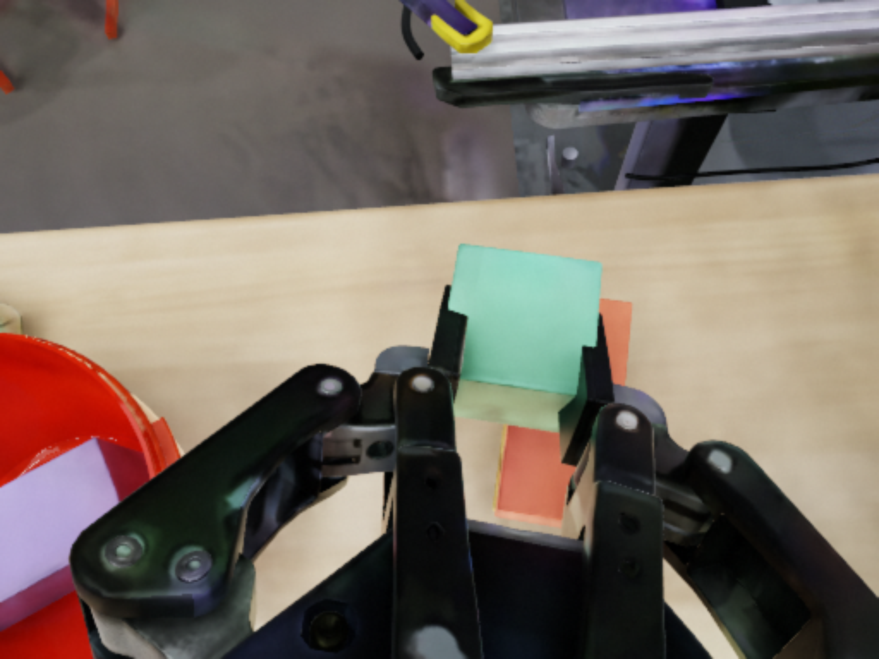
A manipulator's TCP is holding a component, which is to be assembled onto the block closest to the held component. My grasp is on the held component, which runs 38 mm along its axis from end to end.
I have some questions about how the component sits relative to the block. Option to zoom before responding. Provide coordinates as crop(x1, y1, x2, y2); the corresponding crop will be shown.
crop(230, 200, 680, 650)
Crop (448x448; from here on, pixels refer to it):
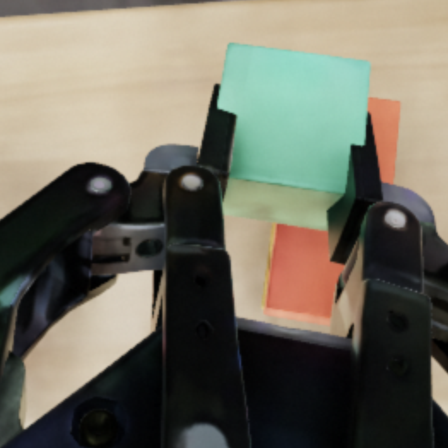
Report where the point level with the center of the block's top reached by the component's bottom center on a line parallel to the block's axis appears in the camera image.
[271, 186]
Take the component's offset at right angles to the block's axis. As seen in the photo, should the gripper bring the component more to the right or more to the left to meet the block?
It should bring it more to the right.
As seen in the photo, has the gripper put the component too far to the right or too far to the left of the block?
It has put it too far to the left.
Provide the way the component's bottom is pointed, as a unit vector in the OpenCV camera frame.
[-0.01, 0.36, 0.93]
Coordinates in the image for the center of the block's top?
[336, 199]
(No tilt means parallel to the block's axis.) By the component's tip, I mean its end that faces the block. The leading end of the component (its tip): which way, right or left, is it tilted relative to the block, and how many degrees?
Left, 4°
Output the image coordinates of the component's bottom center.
[274, 164]
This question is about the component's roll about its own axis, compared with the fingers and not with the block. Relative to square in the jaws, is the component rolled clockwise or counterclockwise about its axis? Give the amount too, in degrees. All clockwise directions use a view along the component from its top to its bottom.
counterclockwise, 1°
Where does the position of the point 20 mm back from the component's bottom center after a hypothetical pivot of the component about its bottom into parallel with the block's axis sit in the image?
[277, 143]
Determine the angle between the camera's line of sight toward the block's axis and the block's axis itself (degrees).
16°
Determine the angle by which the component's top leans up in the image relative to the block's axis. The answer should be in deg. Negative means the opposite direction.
+1
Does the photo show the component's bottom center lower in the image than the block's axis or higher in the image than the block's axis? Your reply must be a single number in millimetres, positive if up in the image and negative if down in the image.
+4.5
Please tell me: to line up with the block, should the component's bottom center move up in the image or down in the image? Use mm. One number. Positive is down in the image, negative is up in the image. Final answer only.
+4.5
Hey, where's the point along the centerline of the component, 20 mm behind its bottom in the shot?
[282, 141]
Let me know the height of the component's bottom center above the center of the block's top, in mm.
26.7 mm
